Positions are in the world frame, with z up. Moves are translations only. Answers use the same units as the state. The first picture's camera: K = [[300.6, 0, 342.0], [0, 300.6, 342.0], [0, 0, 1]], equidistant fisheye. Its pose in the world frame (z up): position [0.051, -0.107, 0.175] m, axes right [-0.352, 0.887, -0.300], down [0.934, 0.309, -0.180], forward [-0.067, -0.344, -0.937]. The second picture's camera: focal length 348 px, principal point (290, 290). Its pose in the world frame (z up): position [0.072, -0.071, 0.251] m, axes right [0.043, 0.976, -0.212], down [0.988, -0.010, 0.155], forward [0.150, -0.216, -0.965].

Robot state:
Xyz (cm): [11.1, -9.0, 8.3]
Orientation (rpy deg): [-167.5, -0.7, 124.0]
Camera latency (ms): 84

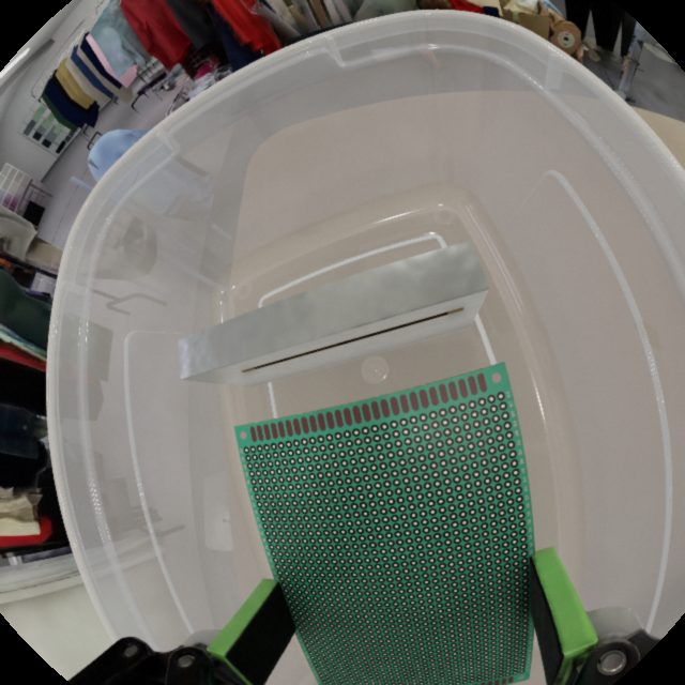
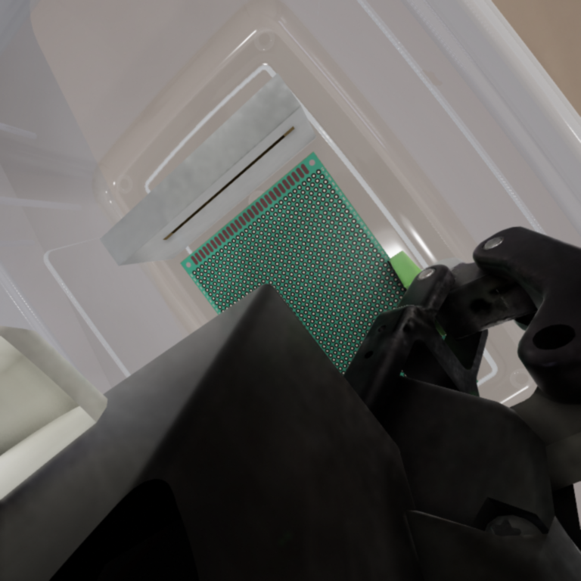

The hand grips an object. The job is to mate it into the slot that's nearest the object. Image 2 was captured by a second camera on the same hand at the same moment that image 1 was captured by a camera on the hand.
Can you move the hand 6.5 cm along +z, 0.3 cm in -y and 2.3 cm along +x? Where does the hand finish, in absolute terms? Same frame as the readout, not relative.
[13.4, -9.3, 14.8]
